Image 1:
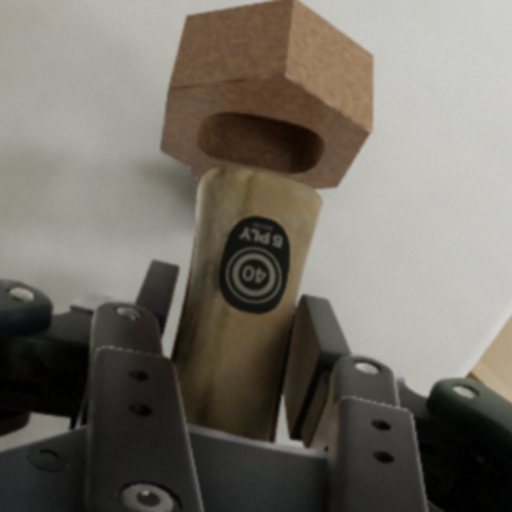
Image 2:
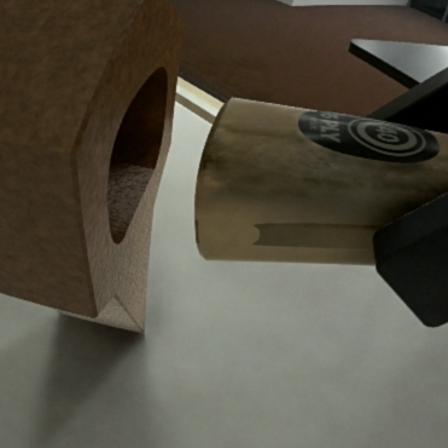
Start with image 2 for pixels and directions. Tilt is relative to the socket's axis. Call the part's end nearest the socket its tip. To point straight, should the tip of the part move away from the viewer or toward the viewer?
toward
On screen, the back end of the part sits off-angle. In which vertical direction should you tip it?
Down
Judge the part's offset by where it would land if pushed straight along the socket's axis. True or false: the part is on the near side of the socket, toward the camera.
False
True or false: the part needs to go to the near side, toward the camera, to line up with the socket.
True
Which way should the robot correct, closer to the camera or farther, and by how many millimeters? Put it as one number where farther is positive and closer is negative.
-5 mm
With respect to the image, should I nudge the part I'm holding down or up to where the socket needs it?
up
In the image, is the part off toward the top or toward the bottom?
Bottom
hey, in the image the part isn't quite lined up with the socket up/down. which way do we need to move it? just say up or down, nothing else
up
